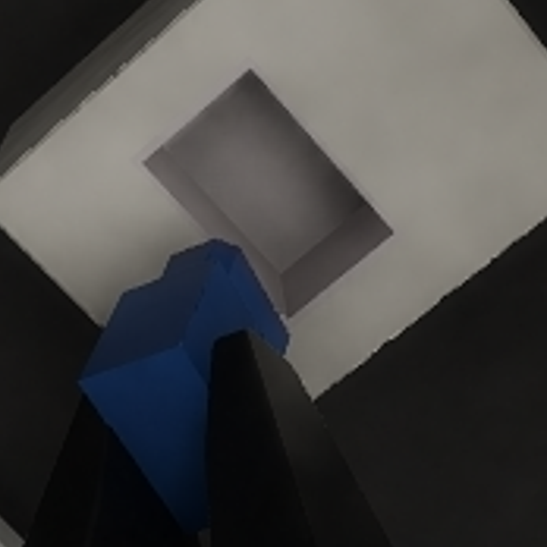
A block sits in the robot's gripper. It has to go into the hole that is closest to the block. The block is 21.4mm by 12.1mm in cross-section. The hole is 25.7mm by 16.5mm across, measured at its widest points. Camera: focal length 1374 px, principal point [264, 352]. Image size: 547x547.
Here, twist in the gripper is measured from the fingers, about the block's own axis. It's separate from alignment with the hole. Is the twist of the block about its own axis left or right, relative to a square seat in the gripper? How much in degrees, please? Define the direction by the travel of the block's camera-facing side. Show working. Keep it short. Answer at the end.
Across its leading end, its midline runs from [200, 243] to [269, 359]
Square in the fingers, that would run from [200, 243] to [269, 358]
So it's rolled about 1° right
So: right, 1 deg

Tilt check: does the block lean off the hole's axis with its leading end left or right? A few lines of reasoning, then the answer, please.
Leading end at [235, 302]
20 mm back along its center line: [196, 405]
If it were straight, that would be at [240, 373]
The difference has a component of 47.9 px left
At about 9.73 px/mm, that's 47.9 / 9.73 = 4.9 mm
Its rear end leans asin(4.9 / 20) = 14° that way, so its leading end points right
So: right

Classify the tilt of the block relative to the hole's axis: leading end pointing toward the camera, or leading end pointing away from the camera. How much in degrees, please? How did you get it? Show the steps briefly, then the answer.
Leading end at [235, 302]
20 mm back along its center line: [196, 405]
If it were straight, that would be at [240, 373]
The difference has a component of 31.0 px away from the camera
At about 8.84 px/mm, that's 31.0 / 8.84 = 3.5 mm
Its rear end leans asin(3.5 / 20) = 10° that way, so its leading end points toward the camera
So: toward, 10 deg

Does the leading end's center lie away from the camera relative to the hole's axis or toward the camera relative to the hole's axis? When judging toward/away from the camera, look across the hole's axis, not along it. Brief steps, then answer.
Leading end at [235, 302], hole at [270, 198]
Gap along the axis ≈ 4.1 mm
Pushed straight in, it lands at [234, 289]
Its miss has a component of 86.9 px away from the camera
Scale that way ≈ 8.14 px/mm
Offset = 86.9 / 8.14 = 10.7 mm
So: away

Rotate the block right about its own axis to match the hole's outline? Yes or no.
no

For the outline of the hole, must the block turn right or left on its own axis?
left

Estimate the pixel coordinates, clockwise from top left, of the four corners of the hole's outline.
[141, 162], [251, 67], [395, 233], [287, 320]

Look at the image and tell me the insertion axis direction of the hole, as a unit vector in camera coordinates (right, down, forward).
[-0.04, -0.40, 0.92]

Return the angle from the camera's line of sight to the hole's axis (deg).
17 deg
